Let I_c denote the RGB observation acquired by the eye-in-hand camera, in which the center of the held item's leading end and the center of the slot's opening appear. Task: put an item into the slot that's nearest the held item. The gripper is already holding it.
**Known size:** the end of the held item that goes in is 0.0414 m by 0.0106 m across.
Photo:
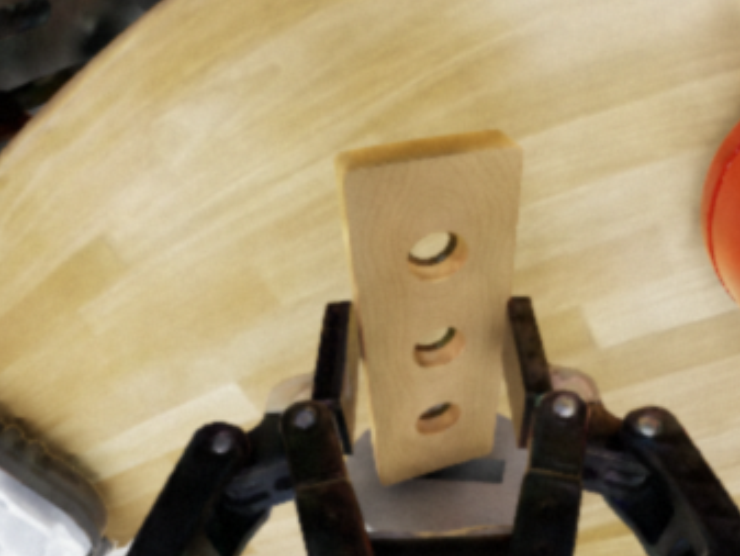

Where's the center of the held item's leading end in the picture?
[435, 460]
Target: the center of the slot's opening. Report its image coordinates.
[444, 467]
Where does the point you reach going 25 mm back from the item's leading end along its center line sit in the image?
[435, 413]
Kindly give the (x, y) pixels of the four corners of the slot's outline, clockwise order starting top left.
[388, 452], [505, 460], [504, 484], [383, 475]
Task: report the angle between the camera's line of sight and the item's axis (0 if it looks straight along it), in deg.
36
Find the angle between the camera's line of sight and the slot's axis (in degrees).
43
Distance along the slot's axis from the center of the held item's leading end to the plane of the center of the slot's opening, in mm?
4.2 mm
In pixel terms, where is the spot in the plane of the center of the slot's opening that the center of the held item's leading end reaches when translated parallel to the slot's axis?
[436, 469]
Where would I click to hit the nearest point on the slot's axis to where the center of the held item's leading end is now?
[444, 459]
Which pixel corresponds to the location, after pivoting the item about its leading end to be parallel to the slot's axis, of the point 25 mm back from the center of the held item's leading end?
[434, 406]
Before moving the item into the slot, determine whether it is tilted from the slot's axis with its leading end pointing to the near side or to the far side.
far side
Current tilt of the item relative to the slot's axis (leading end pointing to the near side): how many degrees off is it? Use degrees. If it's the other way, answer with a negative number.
-8
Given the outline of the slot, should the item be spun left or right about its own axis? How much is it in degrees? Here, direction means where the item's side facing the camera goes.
27° left
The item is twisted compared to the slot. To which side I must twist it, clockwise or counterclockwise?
Clockwise
